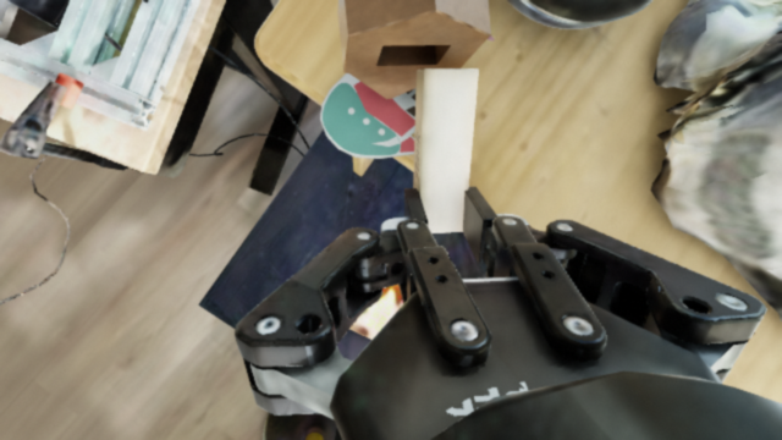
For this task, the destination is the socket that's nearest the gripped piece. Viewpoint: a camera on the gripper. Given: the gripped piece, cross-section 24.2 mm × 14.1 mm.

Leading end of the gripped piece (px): (446, 69)
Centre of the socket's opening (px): (412, 56)
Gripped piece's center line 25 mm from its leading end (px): (443, 128)
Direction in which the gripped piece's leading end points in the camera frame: [0.00, -0.93, -0.37]
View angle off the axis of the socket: 67 deg
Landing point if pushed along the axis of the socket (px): (445, 55)

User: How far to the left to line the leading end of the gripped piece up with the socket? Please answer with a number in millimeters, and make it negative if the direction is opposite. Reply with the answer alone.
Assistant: 14.2

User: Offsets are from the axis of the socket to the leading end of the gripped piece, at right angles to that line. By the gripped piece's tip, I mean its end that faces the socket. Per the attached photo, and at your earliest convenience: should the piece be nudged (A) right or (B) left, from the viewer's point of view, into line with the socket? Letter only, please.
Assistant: B

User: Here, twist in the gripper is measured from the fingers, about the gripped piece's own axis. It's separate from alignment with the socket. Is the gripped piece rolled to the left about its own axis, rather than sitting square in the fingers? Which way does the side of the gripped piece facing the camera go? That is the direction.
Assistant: No

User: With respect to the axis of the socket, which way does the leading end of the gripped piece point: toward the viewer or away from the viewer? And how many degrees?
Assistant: 19 deg toward

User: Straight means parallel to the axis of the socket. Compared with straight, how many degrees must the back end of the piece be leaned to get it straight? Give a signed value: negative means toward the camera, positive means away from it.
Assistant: -19°

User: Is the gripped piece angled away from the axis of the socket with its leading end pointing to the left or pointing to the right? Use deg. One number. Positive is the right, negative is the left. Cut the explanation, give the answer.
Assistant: 8

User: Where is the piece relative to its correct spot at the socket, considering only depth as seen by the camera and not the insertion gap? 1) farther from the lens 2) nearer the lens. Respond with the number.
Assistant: 1

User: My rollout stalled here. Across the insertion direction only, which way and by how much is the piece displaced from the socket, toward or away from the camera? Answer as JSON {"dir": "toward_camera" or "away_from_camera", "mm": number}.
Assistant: {"dir": "away_from_camera", "mm": 4.9}

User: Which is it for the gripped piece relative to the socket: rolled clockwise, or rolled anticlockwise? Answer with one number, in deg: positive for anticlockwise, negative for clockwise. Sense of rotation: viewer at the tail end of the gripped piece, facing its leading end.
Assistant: 3
